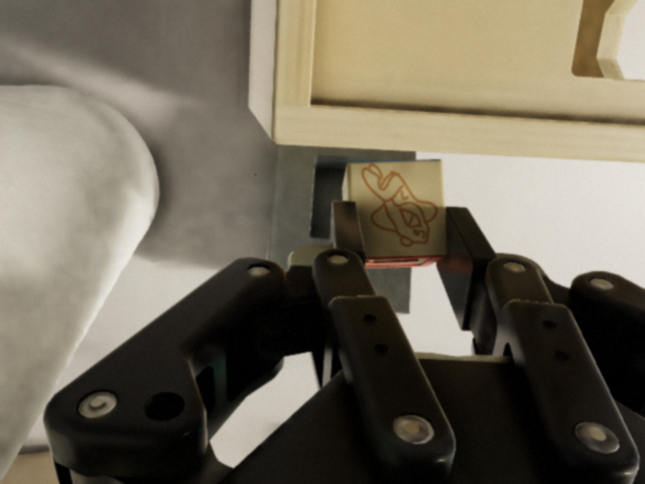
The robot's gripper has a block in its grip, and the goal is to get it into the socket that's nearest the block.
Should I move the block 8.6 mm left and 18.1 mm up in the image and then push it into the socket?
No. Twist the block 5 deg clockwise, as seen from its tail end. Then make that move, and slide it straight in.

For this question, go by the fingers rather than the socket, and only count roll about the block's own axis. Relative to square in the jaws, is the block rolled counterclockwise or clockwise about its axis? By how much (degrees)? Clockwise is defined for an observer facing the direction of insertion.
4 deg counterclockwise
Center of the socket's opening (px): [354, 198]
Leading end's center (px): [385, 225]
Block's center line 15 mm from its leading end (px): [390, 217]
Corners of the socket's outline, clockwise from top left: [315, 154], [398, 159], [394, 243], [309, 237]
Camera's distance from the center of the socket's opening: 23.6 cm
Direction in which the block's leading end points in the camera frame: [-0.01, 0.13, 0.99]
